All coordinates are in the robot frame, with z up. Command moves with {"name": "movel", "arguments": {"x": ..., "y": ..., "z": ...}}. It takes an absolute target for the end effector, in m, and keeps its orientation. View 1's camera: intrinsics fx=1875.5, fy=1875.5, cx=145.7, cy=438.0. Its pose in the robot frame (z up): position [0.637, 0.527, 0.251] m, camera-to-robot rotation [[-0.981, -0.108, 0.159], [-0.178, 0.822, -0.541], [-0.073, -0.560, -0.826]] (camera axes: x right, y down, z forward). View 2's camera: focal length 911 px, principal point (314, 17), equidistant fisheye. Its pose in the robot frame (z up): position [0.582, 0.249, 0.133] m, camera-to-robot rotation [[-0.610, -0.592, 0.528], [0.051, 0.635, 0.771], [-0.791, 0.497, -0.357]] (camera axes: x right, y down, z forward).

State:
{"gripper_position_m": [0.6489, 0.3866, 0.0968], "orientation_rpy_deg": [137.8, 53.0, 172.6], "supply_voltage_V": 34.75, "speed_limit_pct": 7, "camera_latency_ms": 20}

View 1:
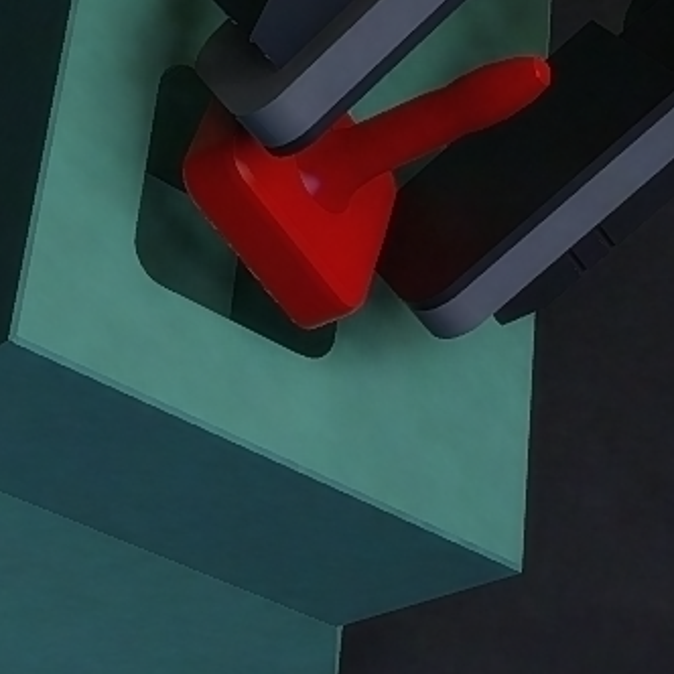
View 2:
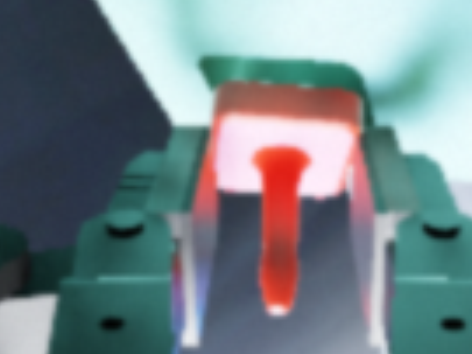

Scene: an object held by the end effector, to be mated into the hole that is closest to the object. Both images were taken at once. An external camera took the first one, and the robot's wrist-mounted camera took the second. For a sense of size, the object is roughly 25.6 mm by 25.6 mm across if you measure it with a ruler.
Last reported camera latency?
20 ms
